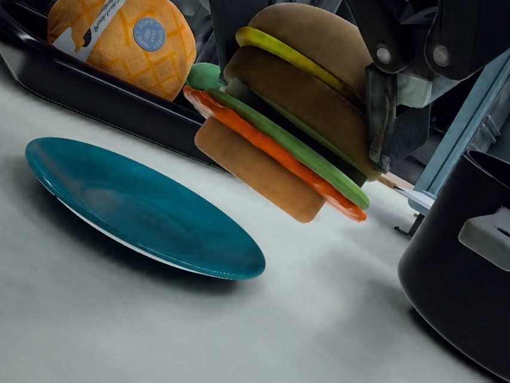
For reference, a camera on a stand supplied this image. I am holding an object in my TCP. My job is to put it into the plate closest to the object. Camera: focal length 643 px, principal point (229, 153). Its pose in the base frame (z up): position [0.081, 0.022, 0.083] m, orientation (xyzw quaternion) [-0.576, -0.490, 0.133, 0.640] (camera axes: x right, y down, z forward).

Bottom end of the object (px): (247, 185)
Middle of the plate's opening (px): (152, 201)
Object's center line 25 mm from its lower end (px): (288, 129)
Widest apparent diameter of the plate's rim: 252 px
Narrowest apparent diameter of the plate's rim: 68 px
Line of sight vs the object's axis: 90°
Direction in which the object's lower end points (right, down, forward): [-0.59, 0.81, -0.02]
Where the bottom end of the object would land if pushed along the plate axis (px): (216, 243)
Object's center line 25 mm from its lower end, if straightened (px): (281, 125)
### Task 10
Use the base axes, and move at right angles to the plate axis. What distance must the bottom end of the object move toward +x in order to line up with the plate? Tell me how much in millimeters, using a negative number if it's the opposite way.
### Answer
-24.3
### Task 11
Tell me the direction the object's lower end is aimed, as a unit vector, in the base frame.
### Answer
[0.05, -0.20, -0.98]
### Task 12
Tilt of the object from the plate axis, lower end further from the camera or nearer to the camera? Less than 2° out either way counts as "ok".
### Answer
Nearer
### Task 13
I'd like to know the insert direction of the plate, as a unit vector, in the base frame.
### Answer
[0.00, 0.00, -1.00]
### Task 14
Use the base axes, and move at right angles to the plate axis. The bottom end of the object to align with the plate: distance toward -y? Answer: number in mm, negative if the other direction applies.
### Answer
17.3
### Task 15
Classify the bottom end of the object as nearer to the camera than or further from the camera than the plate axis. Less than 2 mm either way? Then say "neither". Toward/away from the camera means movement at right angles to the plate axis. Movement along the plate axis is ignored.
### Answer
Nearer
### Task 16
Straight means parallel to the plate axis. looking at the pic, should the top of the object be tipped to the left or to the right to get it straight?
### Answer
left
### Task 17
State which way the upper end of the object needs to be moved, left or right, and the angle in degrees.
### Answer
Left, 7 degrees
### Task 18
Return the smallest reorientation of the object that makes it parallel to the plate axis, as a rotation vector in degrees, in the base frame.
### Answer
[12, 3, 0]
